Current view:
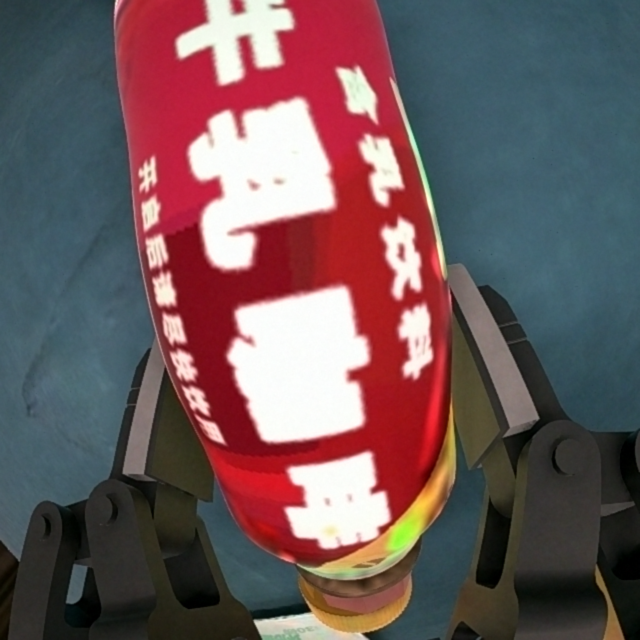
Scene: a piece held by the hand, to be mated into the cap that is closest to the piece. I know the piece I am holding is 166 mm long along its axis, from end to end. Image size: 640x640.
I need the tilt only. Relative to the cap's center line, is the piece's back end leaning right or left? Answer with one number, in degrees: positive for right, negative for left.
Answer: 0.5

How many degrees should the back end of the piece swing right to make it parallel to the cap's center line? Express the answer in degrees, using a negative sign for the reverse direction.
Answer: -0.5

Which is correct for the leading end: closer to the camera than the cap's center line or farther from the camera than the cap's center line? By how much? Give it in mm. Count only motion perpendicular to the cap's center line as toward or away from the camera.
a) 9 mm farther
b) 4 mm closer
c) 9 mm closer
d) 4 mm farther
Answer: b

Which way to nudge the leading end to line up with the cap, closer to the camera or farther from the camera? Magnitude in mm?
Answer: 4 mm farther

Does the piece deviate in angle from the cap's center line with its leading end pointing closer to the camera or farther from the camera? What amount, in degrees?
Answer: 0.5° closer

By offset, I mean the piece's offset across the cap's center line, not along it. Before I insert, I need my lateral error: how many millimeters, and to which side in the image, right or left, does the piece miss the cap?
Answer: 3 mm, right

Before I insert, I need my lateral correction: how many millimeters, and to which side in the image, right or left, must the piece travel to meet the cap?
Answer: 3 mm, left
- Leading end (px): [364, 573]
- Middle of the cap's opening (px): [353, 569]
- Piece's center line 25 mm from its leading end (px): [352, 526]
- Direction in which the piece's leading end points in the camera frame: [0.20, 0.96, 0.21]
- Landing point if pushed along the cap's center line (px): [364, 575]
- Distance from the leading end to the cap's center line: 5 mm
